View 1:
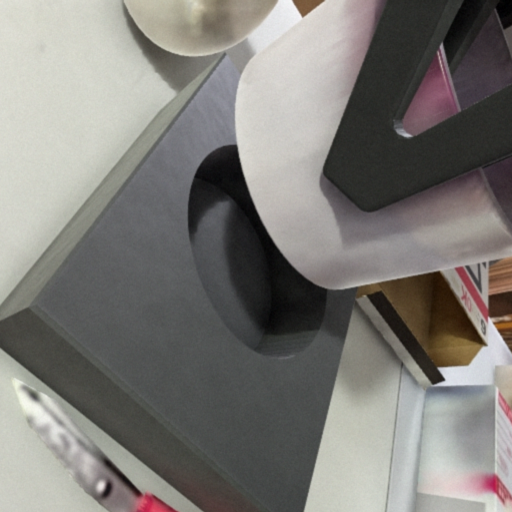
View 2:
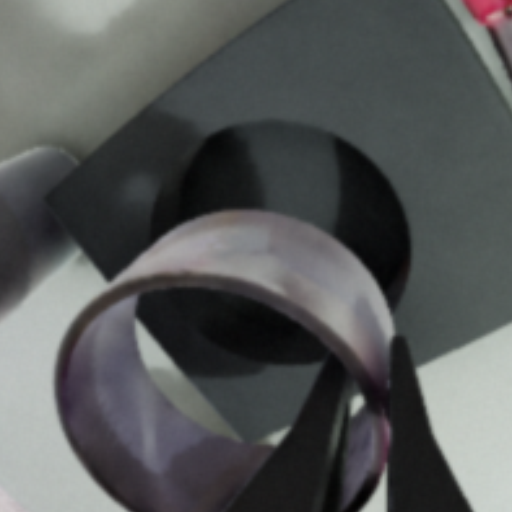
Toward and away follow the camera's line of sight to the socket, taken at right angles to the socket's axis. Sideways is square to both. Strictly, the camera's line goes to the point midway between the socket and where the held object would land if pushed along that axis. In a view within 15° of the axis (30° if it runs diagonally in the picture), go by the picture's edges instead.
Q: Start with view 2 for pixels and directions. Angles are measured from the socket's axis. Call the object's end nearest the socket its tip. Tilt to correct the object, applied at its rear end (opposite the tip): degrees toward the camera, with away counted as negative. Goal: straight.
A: -2°

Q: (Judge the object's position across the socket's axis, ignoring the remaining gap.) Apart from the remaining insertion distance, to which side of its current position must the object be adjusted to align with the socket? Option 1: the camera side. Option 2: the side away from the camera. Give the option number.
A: 1

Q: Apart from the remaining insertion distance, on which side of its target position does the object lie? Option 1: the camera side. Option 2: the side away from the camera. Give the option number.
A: 2
